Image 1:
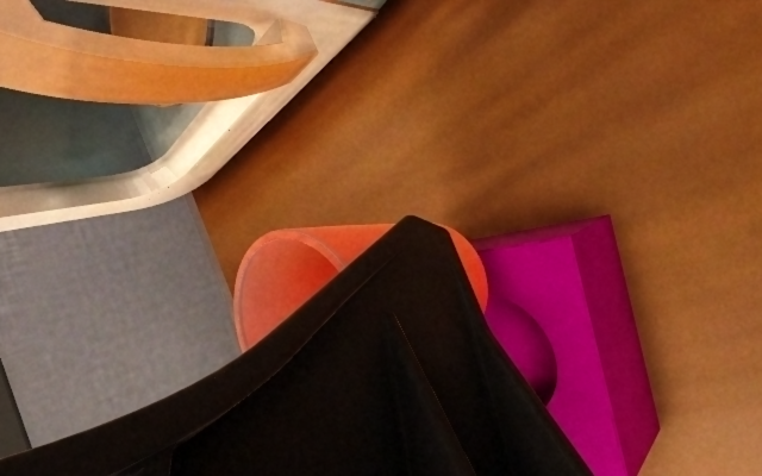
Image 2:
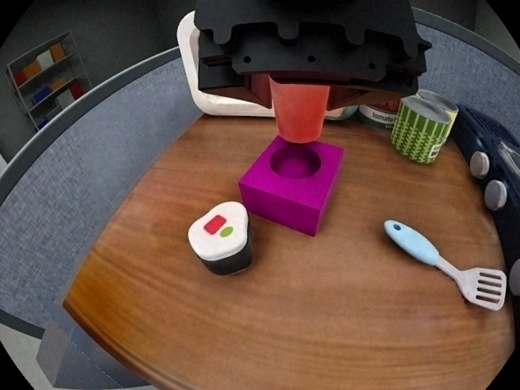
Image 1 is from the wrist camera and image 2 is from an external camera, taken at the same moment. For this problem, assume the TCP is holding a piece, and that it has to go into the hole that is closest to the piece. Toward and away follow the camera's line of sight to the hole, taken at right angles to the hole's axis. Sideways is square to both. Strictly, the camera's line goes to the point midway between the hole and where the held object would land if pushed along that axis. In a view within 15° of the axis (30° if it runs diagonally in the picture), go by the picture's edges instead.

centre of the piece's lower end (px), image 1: (438, 281)
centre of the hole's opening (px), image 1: (492, 358)
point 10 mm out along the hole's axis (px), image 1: (474, 371)
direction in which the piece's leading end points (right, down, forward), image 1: [0.64, -0.16, 0.75]
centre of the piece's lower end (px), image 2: (299, 133)
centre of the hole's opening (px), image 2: (295, 160)
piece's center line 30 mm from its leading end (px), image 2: (299, 97)
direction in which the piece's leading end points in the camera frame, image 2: [0.09, 0.69, 0.72]
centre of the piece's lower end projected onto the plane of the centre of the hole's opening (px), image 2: (299, 140)
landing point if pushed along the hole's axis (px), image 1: (451, 274)
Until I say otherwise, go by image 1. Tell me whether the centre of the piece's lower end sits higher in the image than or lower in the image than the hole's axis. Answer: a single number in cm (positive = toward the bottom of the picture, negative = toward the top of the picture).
-2.56
